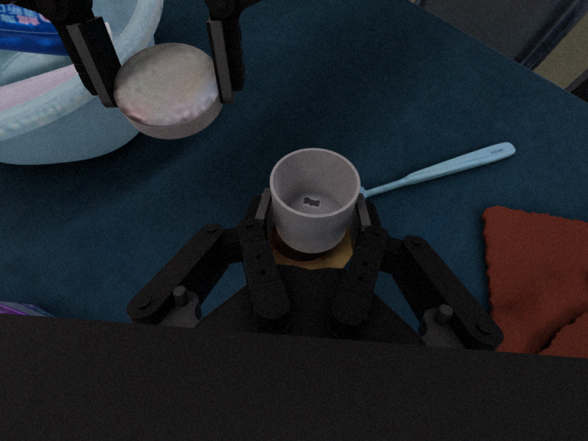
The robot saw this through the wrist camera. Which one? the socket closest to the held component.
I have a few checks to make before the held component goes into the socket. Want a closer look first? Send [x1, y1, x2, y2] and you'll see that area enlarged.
[270, 170, 410, 310]
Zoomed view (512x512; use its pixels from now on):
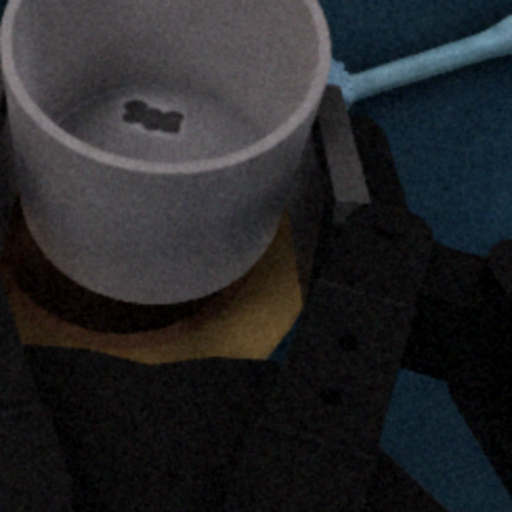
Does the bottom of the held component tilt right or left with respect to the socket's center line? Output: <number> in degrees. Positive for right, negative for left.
2
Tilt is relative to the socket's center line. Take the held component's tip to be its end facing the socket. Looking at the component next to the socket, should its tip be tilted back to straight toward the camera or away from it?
Its tip should be tilted back away from the camera.
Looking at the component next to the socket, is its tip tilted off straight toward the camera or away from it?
Its tip is tilted off toward the camera.
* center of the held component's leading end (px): [150, 192]
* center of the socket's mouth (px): [120, 206]
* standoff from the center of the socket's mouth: 8 mm
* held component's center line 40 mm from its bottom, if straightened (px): [165, 99]
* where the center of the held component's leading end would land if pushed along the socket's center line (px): [148, 207]
